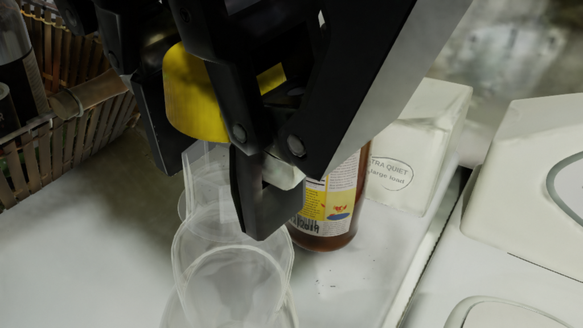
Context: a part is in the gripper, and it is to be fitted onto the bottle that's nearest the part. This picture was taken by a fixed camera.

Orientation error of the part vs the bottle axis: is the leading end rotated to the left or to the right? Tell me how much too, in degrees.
Left, 0.1 degrees

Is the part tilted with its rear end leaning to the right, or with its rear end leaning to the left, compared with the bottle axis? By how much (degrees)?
Right, 0.1 degrees

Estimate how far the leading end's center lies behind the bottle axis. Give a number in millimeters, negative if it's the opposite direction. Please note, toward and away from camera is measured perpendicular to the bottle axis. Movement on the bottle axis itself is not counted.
+4

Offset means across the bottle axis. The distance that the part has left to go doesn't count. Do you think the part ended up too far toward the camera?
No
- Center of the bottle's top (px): [230, 157]
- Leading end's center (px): [227, 109]
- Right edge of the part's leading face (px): [287, 108]
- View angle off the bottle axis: 53.2 degrees
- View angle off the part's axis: 58.7 degrees
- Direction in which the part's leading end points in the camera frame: [-0.05, 0.80, 0.60]
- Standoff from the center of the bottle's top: 14 mm
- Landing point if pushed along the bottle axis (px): [228, 148]
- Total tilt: 0.4 degrees
